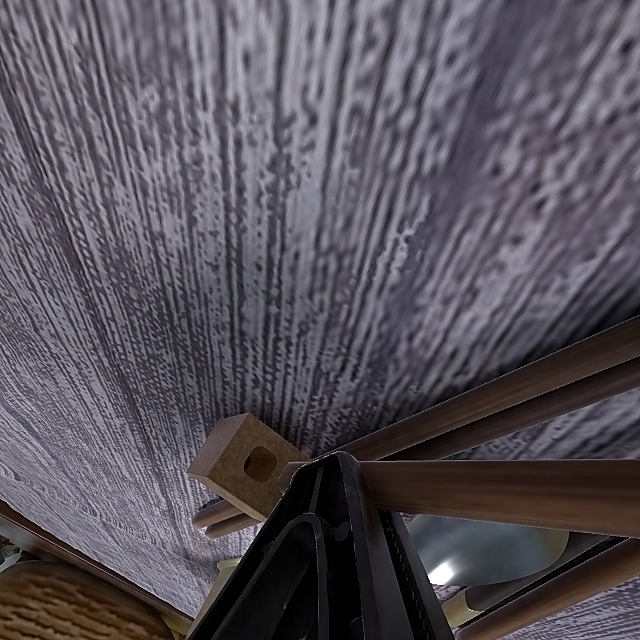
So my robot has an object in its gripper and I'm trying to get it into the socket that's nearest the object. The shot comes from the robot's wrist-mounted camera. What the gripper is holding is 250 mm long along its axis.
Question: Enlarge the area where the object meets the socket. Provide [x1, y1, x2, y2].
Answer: [210, 420, 320, 530]
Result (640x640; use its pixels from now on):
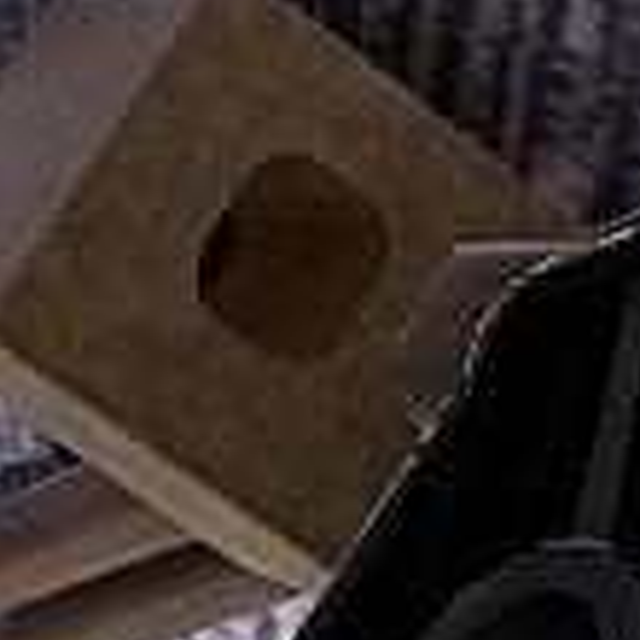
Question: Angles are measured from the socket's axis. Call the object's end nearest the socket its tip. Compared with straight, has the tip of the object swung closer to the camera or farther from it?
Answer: closer
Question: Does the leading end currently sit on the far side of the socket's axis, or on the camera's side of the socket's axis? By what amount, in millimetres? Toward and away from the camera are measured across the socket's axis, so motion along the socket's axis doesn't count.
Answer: 0 mm
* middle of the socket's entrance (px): [295, 258]
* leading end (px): [468, 354]
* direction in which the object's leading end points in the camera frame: [-0.66, 0.27, 0.71]
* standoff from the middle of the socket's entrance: 21 mm
